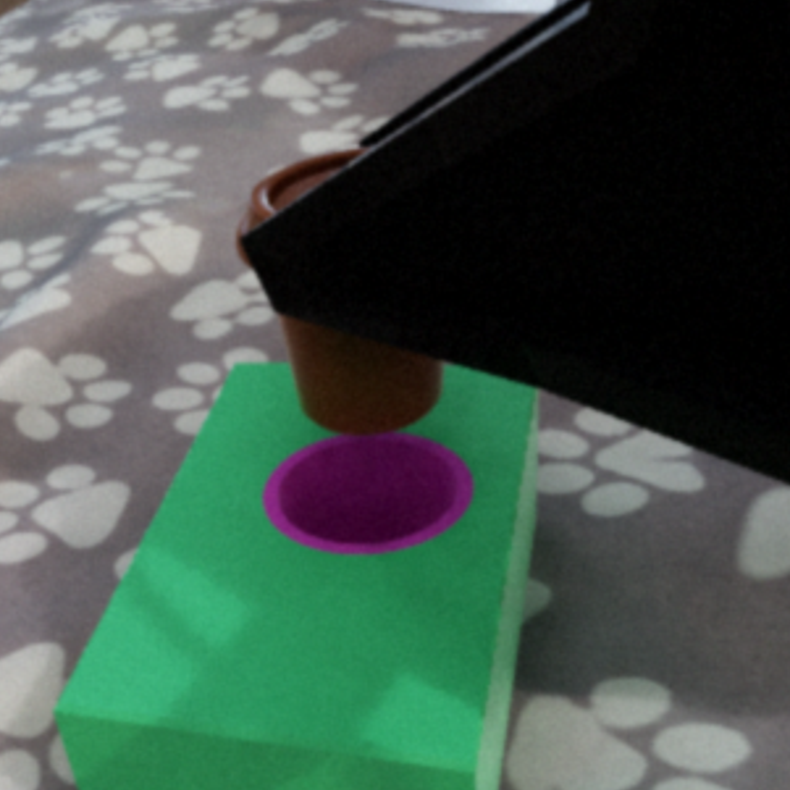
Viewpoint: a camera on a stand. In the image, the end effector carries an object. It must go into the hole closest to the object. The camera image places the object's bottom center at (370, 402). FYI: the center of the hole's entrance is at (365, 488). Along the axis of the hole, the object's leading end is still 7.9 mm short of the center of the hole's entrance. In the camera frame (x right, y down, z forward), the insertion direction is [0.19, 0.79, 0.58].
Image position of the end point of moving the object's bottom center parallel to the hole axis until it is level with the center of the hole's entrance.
(374, 447)
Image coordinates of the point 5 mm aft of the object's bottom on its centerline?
(367, 371)
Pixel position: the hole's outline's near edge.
(369, 544)
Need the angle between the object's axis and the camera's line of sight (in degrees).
59.4
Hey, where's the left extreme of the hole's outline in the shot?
(277, 495)
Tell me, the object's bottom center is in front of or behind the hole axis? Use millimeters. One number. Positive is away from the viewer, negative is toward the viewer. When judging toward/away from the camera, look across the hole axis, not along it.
10
